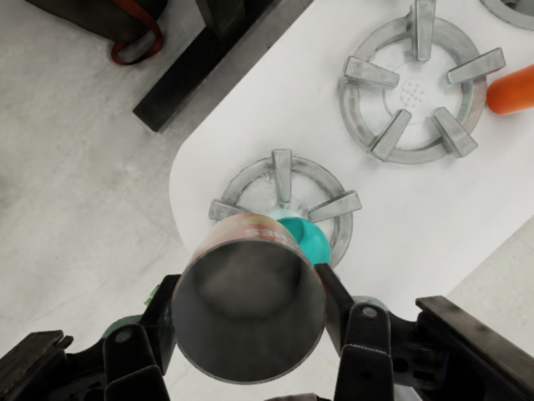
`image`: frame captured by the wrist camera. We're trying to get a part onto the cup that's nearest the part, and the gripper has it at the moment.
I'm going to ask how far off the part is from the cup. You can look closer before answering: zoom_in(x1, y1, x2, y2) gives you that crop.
zoom_in(150, 140, 400, 390)
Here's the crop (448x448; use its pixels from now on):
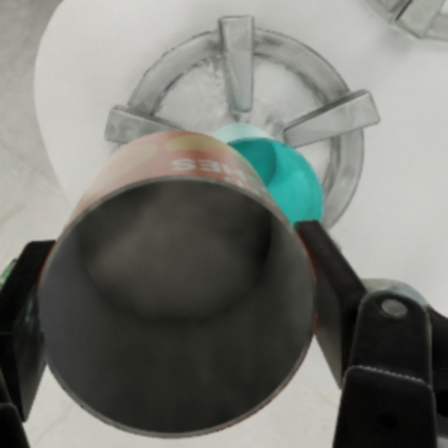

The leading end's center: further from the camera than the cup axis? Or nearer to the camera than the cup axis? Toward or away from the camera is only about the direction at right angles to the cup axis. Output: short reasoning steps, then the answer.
Leading end at (176, 223), cup at (254, 206)
Gap along the axis ≈ 3.4 mm
Pushed straight on, it lands at (177, 219)
Its miss has a component of 6.4 px further from the camera
Scale that way ≈ 2.77 px/mm
Offset = 6.4 / 2.77 = 2.3 mm
=> Further

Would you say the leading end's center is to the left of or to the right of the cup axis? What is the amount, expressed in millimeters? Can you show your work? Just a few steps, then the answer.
Leading end at (176, 223), cup at (254, 206)
Gap along the axis ≈ 3.4 mm
Pushed straight on, it lands at (177, 219)
Its miss has a component of 78.8 px to the left
Scale that way ≈ 2.87 px/mm
Offset = 78.8 / 2.87 = 27.5 mm
=> Left, 27.5 mm

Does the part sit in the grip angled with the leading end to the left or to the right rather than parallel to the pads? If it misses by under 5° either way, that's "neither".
neither

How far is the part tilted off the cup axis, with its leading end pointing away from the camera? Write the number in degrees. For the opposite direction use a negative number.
-1

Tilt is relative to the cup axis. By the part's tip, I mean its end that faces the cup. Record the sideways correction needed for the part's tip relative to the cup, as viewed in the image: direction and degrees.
Right, 4°

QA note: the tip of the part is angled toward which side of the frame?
Left

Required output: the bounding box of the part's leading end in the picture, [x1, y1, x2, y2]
[80, 130, 269, 311]

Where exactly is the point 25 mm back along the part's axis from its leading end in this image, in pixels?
(177, 255)

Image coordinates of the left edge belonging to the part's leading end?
(80, 234)

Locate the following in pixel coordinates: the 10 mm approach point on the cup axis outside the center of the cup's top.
(258, 216)

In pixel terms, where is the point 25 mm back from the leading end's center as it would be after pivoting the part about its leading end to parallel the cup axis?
(172, 253)

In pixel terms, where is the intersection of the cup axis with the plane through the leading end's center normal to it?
(256, 209)
